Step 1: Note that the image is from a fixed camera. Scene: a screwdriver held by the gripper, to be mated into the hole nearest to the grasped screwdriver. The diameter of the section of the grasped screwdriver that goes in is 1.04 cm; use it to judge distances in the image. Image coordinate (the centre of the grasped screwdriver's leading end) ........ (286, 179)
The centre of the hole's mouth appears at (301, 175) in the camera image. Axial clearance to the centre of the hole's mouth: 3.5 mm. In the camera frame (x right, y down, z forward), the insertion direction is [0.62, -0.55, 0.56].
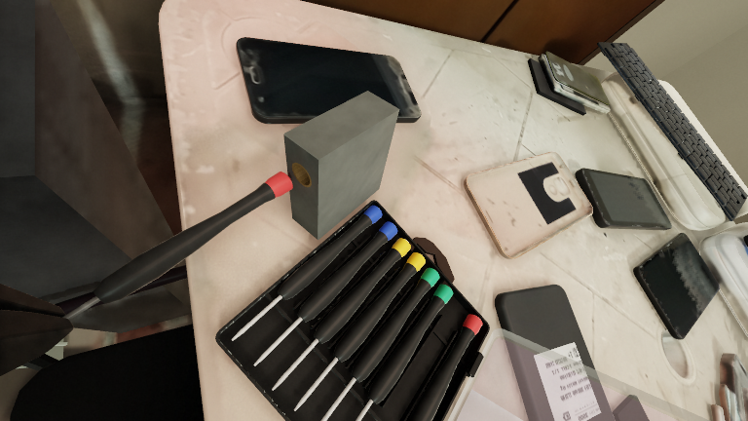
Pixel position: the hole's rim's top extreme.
(294, 165)

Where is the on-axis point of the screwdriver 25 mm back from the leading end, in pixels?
(243, 206)

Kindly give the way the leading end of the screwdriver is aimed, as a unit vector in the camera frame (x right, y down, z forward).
[0.62, -0.55, 0.56]

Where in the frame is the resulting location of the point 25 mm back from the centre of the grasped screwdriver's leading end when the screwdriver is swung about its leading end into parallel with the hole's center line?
(243, 206)

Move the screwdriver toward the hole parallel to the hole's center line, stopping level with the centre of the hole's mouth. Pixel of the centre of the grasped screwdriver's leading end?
(292, 176)

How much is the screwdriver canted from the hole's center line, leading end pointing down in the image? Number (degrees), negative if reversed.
0

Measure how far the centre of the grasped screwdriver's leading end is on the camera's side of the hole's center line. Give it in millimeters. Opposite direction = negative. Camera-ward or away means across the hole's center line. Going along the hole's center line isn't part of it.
-9.1

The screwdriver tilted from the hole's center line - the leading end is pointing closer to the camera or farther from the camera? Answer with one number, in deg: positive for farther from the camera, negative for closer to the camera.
0

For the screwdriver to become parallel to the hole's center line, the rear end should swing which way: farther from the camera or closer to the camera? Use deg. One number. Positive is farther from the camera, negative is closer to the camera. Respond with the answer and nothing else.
0
